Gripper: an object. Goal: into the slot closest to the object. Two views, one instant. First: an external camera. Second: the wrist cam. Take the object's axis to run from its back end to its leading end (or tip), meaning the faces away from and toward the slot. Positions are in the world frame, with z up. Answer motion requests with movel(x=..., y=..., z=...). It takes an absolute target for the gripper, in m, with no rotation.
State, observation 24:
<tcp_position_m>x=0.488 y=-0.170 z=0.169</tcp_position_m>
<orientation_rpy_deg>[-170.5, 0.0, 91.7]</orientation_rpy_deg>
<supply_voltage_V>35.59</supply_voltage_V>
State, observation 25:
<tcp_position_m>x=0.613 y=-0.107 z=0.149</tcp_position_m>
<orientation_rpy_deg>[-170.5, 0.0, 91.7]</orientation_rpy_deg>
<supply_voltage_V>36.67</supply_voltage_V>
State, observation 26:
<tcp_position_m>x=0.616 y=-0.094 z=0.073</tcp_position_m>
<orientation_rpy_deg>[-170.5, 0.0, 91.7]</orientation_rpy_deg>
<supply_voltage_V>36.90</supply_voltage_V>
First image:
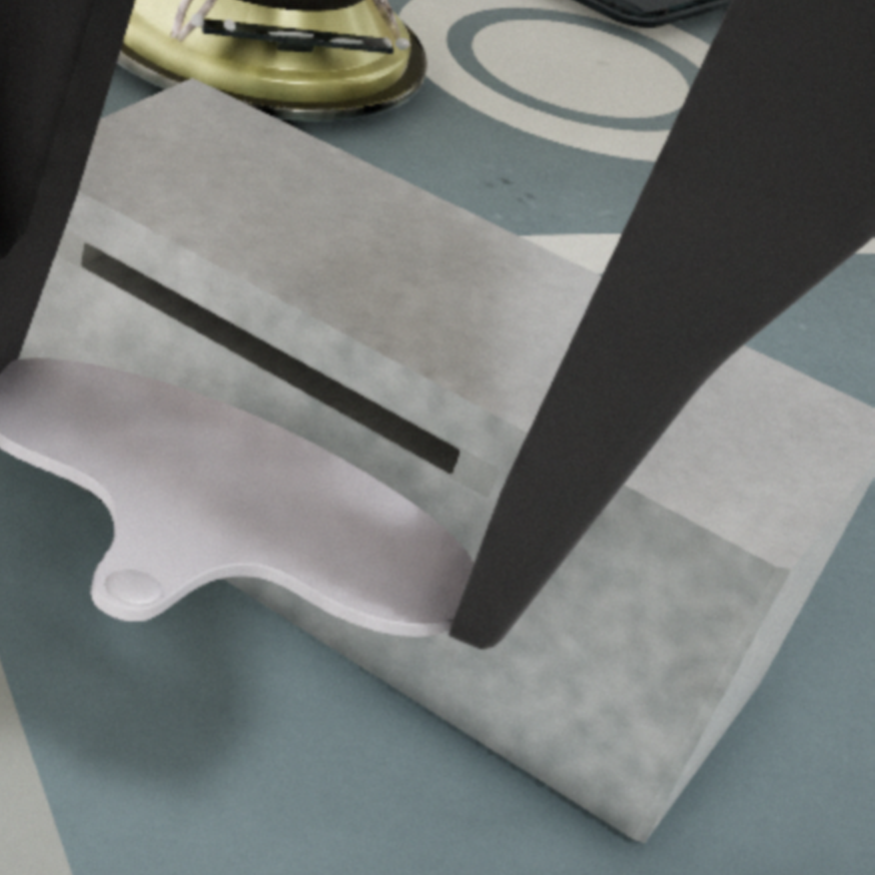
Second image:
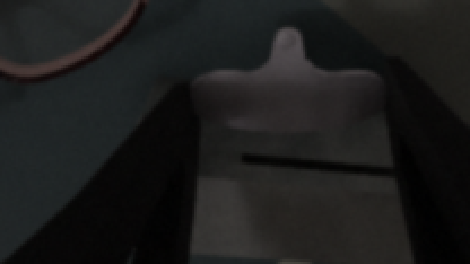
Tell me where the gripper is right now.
x=0.616 y=-0.094 z=0.073

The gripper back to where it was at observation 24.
movel(x=0.488, y=-0.170, z=0.169)

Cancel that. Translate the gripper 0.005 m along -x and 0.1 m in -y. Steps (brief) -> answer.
Now at x=0.616 y=-0.094 z=0.073
Move by x=-0.005 y=-0.100 z=0.000
x: 0.616 - 0.005 = 0.611
y: -0.094 - 0.100 = -0.194
z: 0.073 + 0.000 = 0.073
Final answer: movel(x=0.611, y=-0.194, z=0.073)
